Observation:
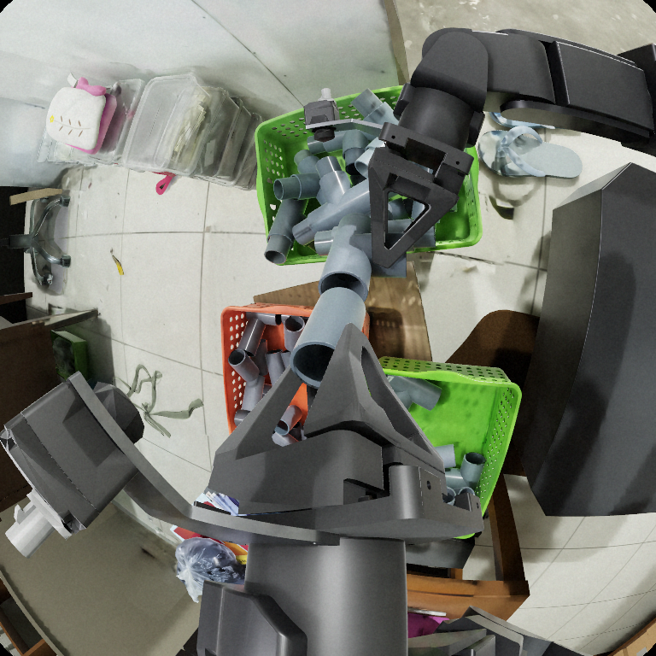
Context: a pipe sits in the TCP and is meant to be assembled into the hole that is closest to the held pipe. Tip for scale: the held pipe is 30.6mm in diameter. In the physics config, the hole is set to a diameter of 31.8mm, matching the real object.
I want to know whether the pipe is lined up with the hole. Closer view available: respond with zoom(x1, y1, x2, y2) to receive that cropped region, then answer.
zoom(240, 190, 490, 440)
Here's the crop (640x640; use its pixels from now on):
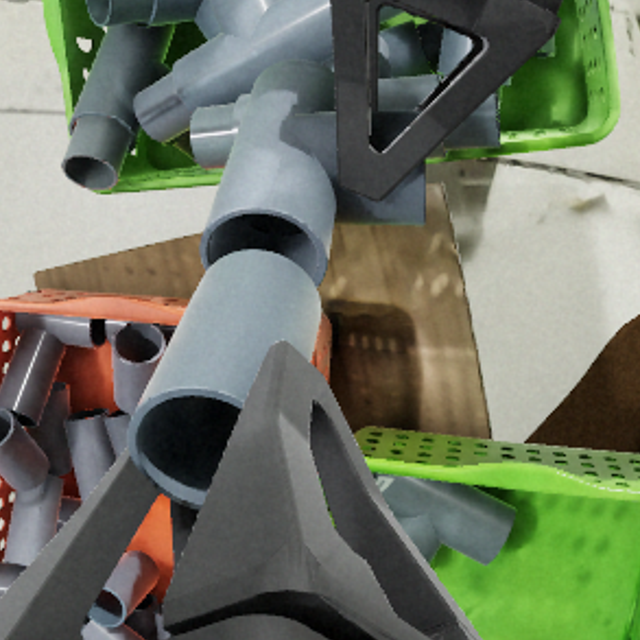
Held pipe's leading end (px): (258, 306)
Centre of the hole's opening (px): (262, 259)
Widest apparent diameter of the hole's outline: 113 px
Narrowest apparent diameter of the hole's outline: 84 px
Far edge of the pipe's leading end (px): (245, 356)
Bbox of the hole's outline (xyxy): [207, 214, 319, 300]
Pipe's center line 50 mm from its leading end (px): (212, 433)
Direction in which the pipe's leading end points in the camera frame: [0.21, -0.54, 0.82]
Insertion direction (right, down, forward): [0.19, -0.73, 0.66]
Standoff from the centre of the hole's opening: 37.3 mm
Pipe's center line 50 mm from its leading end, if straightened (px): (219, 475)
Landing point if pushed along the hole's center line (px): (279, 214)

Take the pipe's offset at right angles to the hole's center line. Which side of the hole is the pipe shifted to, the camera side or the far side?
The camera side, 17.7 mm.

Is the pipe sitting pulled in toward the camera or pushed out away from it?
Pulled in toward the camera, 17.7 mm.

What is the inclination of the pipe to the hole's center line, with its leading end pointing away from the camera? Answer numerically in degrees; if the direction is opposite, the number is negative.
14

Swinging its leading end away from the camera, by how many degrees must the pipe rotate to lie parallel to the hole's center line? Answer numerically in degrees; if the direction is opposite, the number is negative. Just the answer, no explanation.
-14

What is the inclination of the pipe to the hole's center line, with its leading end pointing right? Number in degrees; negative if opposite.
4

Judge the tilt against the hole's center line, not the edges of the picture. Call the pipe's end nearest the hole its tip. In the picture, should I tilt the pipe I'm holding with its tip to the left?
Yes
